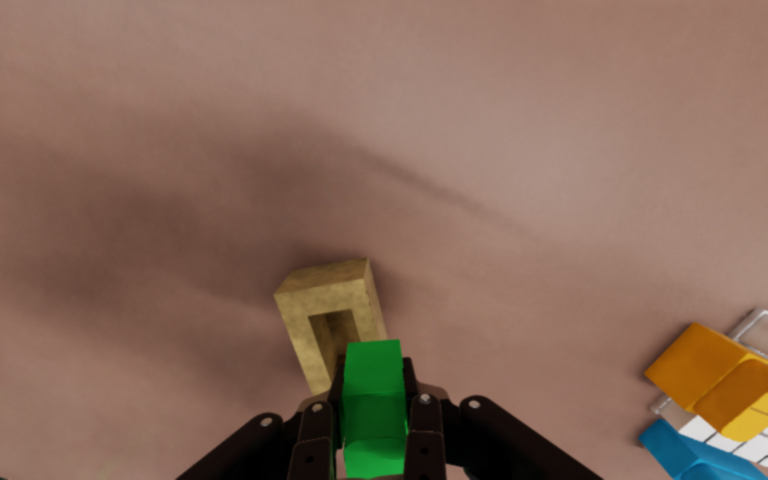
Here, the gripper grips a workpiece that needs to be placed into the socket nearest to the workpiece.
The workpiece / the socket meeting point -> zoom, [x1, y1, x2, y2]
[250, 240, 490, 480]
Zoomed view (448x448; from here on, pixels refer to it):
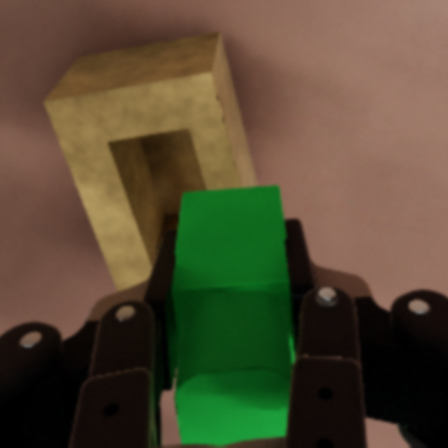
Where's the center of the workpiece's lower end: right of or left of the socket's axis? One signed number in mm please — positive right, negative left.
28.3
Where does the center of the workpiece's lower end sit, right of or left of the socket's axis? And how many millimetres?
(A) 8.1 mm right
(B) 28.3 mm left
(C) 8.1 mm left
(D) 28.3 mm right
D
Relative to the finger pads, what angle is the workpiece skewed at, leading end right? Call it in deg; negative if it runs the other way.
0
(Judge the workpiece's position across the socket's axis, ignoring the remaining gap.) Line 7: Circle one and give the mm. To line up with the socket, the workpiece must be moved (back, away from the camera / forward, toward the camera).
Back, away from the camera, 4.5 mm
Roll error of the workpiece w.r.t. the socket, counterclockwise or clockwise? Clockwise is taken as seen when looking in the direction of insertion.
Clockwise
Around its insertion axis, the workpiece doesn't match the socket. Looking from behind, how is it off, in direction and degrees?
Clockwise by 8°
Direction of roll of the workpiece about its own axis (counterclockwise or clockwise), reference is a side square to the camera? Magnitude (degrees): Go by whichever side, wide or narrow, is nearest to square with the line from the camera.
3° counterclockwise
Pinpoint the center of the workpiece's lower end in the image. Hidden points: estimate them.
[237, 263]
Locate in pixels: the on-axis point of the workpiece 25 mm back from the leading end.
[238, 333]
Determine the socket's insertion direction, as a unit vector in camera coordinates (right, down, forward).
[0.02, -0.33, 0.94]
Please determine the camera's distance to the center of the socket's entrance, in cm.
21.7 cm
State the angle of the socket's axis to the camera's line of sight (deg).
42
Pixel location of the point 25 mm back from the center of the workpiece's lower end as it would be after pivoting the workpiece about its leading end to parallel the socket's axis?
[233, 334]
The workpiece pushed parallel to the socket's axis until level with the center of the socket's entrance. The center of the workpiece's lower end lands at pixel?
[240, 202]
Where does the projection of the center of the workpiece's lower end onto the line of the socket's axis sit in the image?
[154, 263]
